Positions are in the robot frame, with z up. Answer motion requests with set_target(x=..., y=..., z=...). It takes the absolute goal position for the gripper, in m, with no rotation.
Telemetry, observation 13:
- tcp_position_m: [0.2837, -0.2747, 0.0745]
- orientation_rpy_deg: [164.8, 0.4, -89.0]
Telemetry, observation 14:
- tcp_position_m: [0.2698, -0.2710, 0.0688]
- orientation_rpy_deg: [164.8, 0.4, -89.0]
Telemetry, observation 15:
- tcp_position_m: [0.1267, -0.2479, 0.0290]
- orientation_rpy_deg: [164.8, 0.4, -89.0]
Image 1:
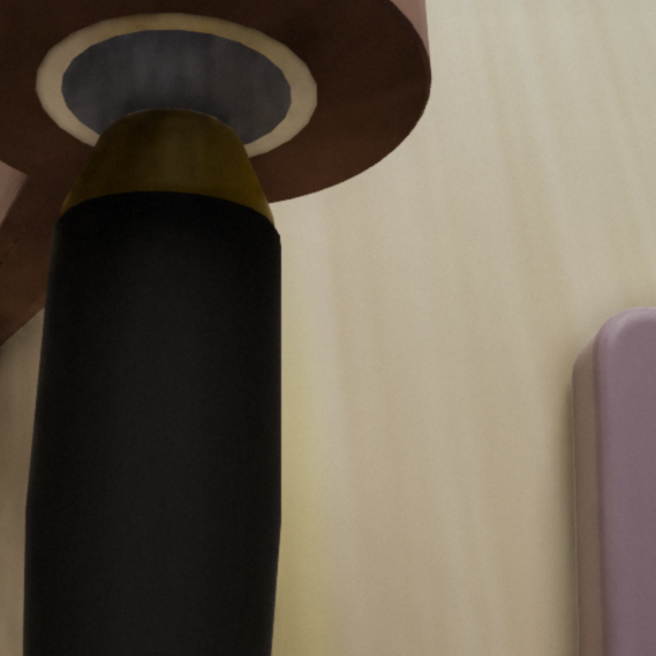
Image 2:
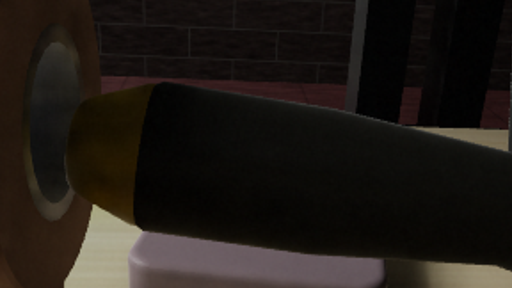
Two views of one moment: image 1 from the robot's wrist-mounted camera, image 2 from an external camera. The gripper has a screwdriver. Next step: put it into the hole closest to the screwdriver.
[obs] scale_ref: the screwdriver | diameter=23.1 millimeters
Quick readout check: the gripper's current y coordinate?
-0.2479 m
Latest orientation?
[164.8, 0.4, -89.0]
